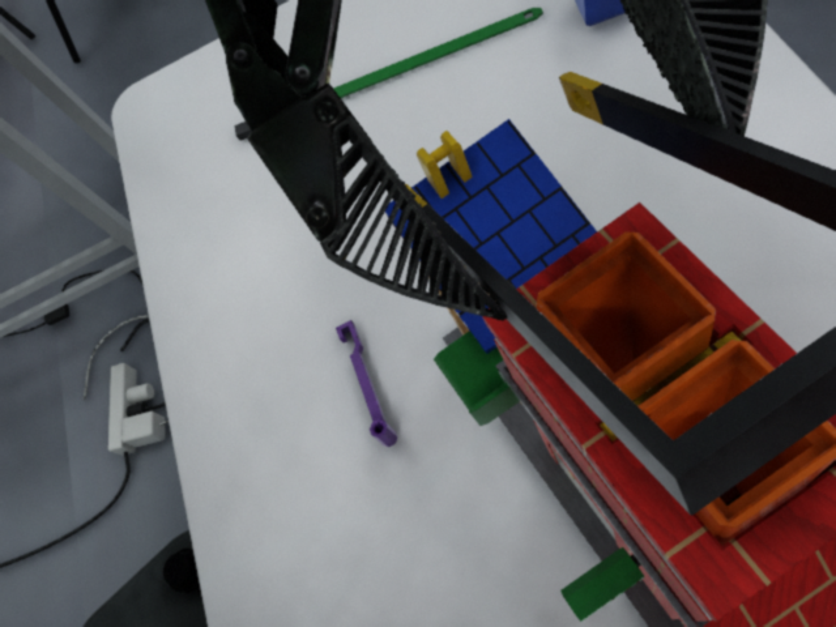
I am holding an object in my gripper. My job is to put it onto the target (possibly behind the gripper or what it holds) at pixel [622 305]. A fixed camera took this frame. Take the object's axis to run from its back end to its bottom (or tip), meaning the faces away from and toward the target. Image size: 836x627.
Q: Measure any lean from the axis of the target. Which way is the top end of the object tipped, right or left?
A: It's tipped left.

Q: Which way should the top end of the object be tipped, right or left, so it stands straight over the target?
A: It should be tipped right.

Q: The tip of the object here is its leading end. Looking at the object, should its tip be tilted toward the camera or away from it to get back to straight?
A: away

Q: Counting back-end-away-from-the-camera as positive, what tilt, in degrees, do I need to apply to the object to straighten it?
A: -20.6 degrees

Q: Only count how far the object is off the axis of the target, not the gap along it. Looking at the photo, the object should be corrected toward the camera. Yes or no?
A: Yes

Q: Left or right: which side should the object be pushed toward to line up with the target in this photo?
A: right
